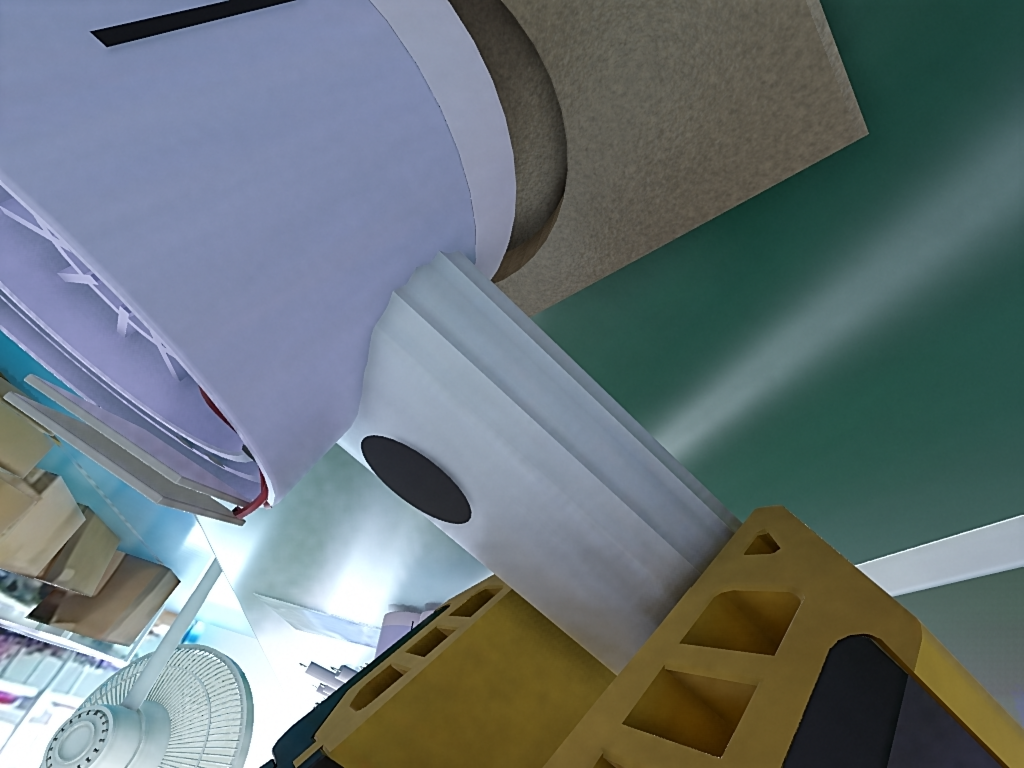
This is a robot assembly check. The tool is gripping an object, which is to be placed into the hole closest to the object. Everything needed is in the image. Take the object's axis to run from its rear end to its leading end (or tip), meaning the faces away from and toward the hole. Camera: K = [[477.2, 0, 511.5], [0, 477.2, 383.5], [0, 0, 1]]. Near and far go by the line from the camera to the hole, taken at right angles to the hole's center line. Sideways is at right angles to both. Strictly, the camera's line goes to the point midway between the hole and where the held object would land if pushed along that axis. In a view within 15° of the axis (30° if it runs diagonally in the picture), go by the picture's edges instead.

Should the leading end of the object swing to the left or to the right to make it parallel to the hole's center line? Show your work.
Leading end at [364, 150]
50 mm back along its center line: [83, 307]
If it were straight, that would be at [179, 342]
The difference has a component of 105.4 px to the left
At about 10.6 px/mm, that's 105.4 / 10.6 = 9.9 mm
Its rear end leans asin(9.9 / 50) = 11° that way, so its leading end points to the right
Answer: Left
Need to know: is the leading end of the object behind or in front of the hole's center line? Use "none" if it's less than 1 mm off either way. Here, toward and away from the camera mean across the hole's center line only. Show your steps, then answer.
Leading end at [364, 150], hole at [402, 158]
Gap along the axis ≈ 13.6 mm
Pushed straight in, it lands at [392, 120]
Its miss has a component of 19.1 px toward the viewer
Scale that way ≈ 4.21 px/mm
Offset = 19.1 / 4.21 = 4.5 mm
Answer: In front
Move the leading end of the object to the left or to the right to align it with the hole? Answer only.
Right
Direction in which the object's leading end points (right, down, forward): [0.48, -0.66, 0.59]
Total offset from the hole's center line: 7.4 mm
